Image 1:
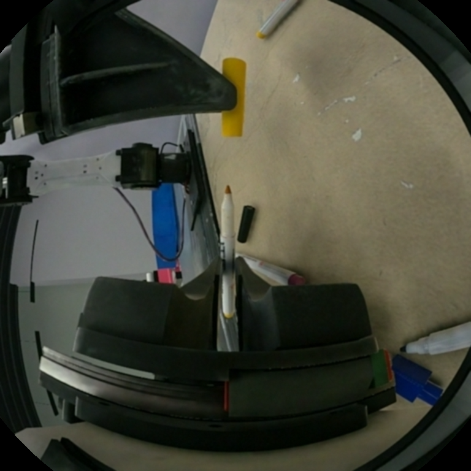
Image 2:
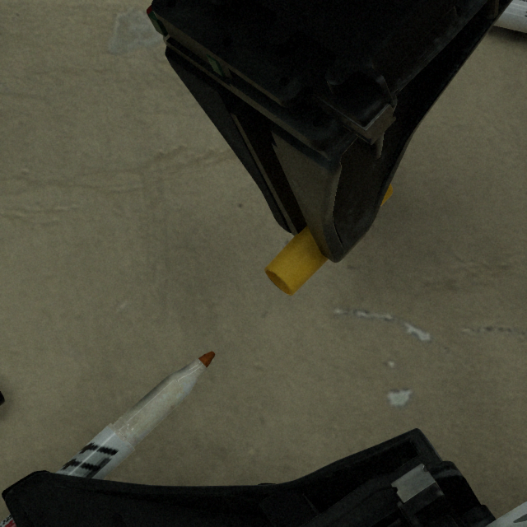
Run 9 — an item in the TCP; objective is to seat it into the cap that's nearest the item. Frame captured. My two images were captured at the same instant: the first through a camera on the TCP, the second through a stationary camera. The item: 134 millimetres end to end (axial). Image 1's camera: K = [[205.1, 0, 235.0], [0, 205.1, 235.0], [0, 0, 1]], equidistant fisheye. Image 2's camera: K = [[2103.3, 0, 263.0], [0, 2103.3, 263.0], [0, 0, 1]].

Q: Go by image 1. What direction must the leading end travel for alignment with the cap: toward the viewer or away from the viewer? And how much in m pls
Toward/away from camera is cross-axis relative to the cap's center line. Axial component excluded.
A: away, 0.0021 m
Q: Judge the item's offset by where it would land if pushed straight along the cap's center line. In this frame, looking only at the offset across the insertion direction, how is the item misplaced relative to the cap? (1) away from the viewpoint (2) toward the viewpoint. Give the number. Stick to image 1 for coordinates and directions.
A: 2
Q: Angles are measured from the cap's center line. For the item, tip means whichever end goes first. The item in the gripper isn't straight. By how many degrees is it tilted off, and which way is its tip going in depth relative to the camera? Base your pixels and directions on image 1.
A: 4.9°, tip toward the camera
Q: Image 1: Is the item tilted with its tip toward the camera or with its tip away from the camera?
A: It's tilted 4.9° with its tip toward the camera.
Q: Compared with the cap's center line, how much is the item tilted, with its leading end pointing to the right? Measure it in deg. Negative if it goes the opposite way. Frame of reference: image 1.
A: -0.5
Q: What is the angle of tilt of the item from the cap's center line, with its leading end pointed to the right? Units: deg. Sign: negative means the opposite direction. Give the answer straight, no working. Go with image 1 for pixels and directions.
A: -0.5
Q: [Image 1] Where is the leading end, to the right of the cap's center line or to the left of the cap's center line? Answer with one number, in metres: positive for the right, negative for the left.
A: -0.0017
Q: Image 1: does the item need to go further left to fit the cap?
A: no
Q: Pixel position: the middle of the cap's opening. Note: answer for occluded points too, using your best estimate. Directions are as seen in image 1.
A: (232, 135)
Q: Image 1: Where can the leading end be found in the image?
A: (228, 185)
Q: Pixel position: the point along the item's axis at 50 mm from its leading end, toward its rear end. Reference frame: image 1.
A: (228, 252)
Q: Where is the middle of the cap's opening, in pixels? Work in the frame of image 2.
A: (278, 282)
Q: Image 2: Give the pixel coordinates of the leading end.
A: (214, 352)
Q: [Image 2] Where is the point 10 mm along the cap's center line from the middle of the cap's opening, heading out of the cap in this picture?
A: (253, 307)
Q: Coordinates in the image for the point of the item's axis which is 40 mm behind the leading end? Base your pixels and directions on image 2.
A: (105, 452)
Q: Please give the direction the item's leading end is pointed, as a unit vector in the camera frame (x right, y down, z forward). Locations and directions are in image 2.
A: [0.73, -0.67, 0.16]
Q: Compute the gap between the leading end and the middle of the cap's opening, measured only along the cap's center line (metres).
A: 0.0271 m
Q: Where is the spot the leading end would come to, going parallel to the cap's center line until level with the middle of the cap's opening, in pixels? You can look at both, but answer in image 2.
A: (281, 282)
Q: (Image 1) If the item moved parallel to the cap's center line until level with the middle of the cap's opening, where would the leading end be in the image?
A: (228, 136)
